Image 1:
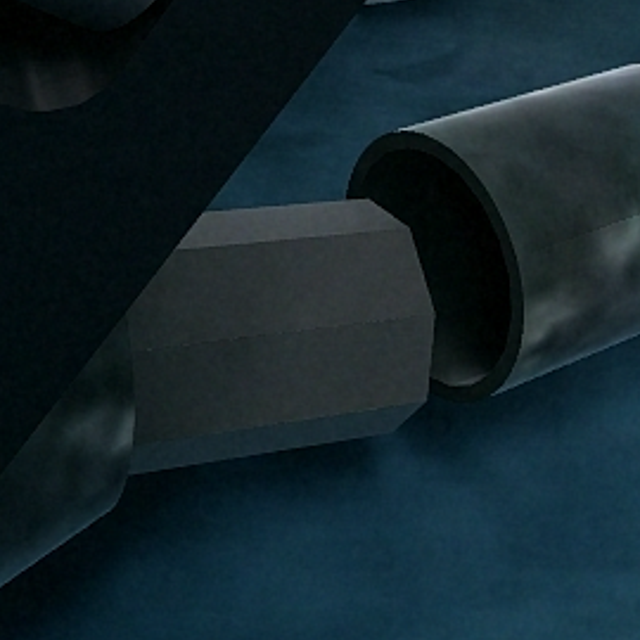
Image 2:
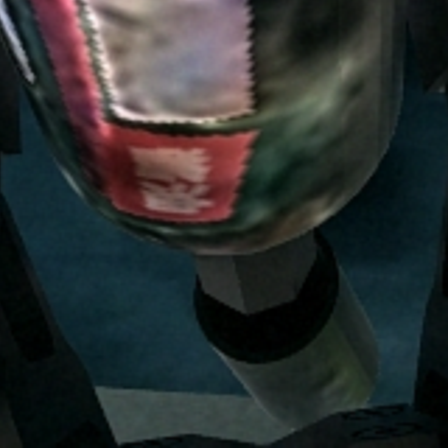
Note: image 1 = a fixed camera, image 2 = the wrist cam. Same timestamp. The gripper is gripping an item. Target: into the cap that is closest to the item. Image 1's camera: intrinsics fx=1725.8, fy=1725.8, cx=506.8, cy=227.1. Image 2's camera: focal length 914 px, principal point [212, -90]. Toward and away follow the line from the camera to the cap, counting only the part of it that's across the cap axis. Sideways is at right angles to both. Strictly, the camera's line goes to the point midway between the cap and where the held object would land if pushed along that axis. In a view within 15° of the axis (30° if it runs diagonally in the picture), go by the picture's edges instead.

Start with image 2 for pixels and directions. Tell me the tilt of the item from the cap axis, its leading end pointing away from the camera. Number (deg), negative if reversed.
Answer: 9
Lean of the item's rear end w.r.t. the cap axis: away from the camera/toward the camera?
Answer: Toward
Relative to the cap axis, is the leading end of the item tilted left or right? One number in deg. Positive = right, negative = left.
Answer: -10
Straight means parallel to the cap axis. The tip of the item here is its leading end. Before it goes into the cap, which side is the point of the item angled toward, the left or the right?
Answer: It's angled toward the left.
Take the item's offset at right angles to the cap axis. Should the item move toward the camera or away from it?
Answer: toward
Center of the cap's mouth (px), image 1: [429, 268]
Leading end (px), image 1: [381, 315]
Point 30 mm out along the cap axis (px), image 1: [158, 362]
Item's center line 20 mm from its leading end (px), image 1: [181, 339]
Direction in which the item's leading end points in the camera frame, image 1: [0.86, -0.08, 0.50]
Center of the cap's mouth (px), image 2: [264, 285]
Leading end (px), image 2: [253, 252]
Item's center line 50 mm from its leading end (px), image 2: [224, 91]
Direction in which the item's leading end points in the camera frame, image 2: [0.11, 0.71, 0.69]
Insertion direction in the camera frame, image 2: [0.34, 0.71, 0.61]
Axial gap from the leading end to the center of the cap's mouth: 5.5 mm
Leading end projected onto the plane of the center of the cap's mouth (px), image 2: [262, 266]
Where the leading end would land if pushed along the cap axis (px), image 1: [425, 299]
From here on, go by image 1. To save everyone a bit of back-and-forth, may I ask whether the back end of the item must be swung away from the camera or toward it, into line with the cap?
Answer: Toward
